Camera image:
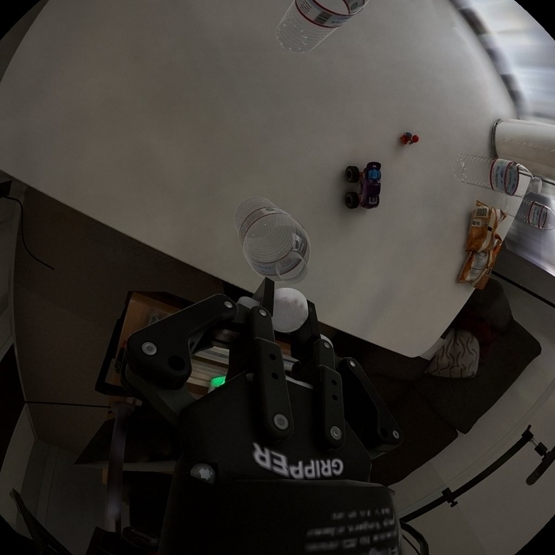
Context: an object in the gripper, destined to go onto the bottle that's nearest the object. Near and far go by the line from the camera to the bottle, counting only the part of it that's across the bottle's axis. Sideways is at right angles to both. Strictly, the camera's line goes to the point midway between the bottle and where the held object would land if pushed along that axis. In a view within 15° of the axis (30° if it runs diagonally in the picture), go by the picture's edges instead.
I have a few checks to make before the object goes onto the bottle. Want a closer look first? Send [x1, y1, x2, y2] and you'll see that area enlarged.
[200, 240, 330, 370]
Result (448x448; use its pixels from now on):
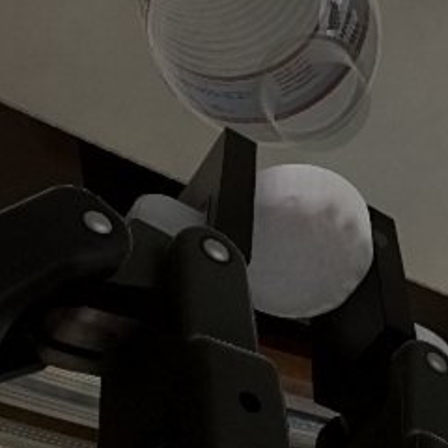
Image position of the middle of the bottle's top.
[323, 108]
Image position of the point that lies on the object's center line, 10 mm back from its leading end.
[295, 258]
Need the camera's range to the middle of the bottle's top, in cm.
19.1 cm
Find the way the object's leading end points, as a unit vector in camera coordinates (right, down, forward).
[0.01, -0.46, 0.89]
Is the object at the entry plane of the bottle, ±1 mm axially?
No
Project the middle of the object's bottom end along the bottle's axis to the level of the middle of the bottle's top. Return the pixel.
[255, 148]
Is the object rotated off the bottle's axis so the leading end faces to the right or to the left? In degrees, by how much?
13° right
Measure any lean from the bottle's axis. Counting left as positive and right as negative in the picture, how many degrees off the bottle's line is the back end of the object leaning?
13°
